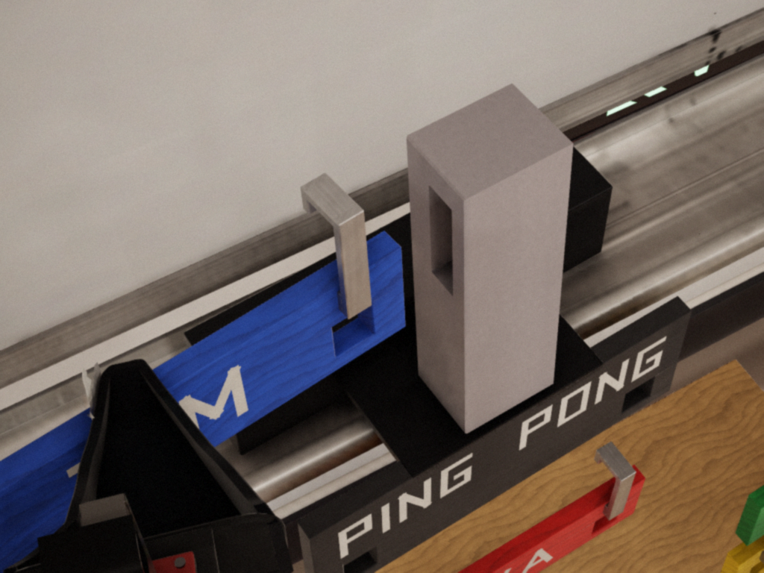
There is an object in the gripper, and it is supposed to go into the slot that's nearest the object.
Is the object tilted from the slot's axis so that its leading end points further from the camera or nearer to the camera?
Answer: Further
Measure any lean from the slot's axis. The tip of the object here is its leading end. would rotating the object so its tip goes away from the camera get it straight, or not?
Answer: no
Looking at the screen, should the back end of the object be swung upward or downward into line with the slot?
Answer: upward
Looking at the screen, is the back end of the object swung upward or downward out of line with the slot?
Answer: downward
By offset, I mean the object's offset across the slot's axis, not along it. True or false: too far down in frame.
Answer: True
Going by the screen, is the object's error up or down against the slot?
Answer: The error is down on the screen.
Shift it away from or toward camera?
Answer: Away
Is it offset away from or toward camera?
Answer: Toward
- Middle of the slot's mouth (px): (441, 242)
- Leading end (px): (395, 279)
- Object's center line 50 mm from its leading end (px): (248, 370)
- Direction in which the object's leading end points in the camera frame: [0.80, -0.49, 0.35]
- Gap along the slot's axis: 19.3 mm
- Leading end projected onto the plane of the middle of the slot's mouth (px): (452, 249)
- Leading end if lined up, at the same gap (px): (385, 271)
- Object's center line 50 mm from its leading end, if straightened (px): (241, 361)
